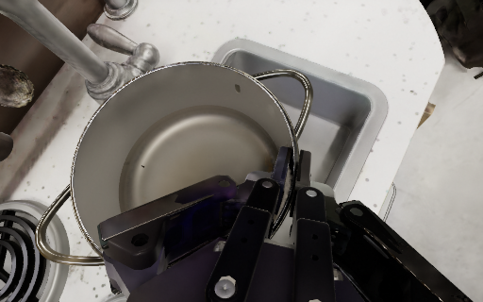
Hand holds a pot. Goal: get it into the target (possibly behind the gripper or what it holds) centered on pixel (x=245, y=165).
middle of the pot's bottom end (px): [204, 184]
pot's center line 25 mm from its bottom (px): [196, 175]
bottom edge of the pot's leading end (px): [201, 259]
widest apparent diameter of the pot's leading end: 141 px
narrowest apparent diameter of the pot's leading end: 132 px
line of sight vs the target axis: 18°
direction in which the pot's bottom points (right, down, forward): [0.10, 0.35, 0.93]
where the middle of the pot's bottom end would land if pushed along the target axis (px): [221, 197]
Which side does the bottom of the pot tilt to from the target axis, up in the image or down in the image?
down
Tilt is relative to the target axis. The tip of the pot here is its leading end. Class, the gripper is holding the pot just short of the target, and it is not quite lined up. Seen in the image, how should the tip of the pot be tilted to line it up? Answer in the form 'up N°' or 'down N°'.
up 2°
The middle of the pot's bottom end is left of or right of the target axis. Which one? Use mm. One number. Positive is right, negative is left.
-21.8
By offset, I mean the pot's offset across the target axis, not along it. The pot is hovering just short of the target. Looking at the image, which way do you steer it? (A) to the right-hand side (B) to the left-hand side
A
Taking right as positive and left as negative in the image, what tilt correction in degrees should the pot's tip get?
4°
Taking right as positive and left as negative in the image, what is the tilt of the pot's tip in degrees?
-4°
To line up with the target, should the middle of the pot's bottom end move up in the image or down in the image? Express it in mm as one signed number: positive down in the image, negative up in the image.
-29.4
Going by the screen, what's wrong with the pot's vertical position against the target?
It's low
